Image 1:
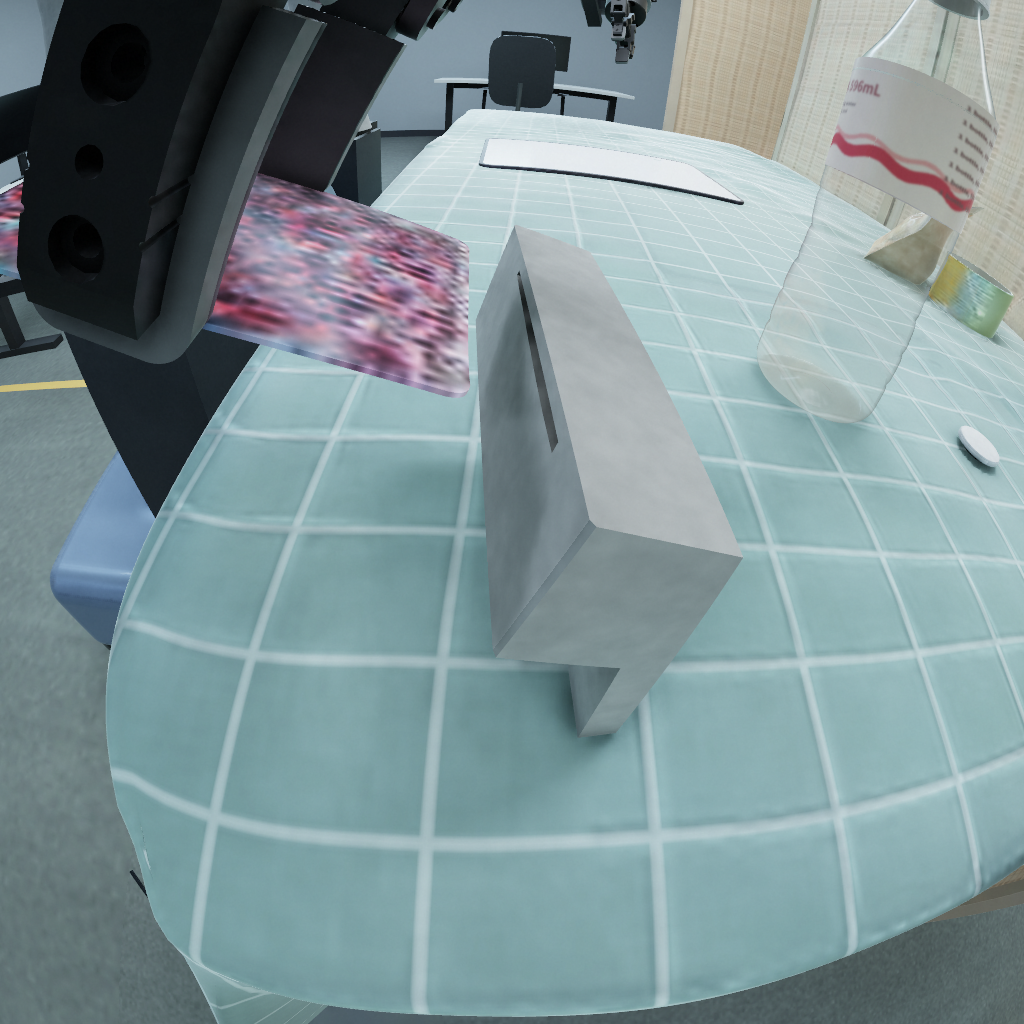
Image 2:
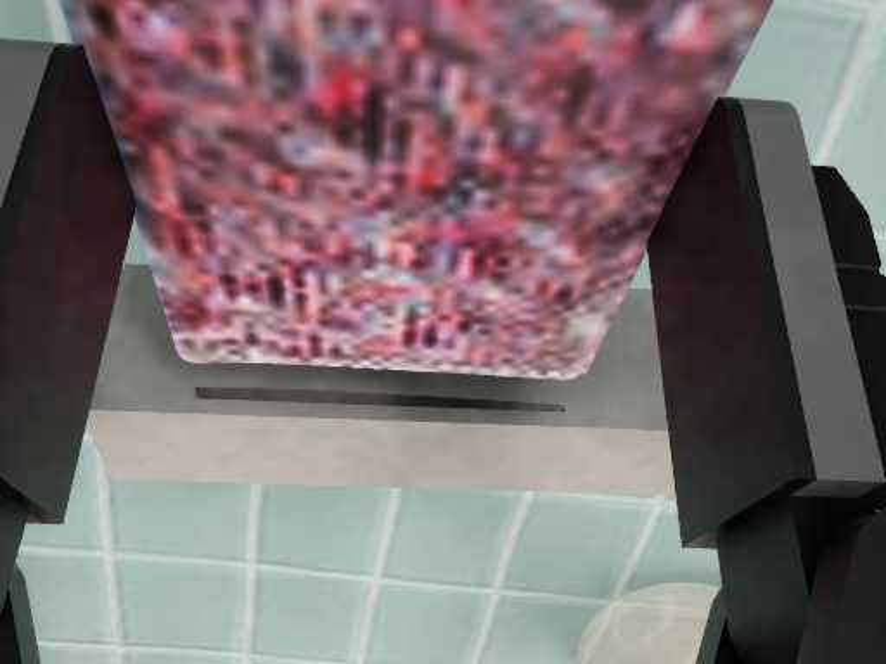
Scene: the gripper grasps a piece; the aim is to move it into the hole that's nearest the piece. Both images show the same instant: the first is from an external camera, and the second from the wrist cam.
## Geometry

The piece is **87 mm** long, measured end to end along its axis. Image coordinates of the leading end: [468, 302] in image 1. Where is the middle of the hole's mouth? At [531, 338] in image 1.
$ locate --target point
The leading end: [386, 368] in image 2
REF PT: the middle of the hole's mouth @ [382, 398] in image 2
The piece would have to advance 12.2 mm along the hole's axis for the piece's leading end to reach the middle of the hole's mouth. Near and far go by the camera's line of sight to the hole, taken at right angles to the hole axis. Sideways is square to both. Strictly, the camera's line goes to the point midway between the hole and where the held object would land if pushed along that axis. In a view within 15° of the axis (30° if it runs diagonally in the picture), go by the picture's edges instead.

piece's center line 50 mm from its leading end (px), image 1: [181, 213]
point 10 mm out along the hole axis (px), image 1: [475, 321]
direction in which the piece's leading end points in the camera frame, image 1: [0.89, 0.26, 0.38]
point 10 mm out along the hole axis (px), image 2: [384, 361]
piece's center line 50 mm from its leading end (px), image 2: [405, 93]
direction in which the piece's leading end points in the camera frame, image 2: [-0.09, 0.54, 0.84]
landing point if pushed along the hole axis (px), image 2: [383, 414]
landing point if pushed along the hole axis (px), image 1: [537, 323]

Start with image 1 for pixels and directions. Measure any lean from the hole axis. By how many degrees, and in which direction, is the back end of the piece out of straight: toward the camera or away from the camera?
2°, toward the camera

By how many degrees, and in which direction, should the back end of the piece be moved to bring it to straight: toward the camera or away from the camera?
2°, away from the camera

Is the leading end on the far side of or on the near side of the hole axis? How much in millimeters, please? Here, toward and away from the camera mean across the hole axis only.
near side, 1 mm

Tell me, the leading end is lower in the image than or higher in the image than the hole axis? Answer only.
higher

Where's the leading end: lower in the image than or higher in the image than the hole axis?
higher

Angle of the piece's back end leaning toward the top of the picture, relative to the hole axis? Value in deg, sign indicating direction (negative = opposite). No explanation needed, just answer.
+5

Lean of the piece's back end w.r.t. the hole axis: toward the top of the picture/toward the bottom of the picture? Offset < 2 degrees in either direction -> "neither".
up
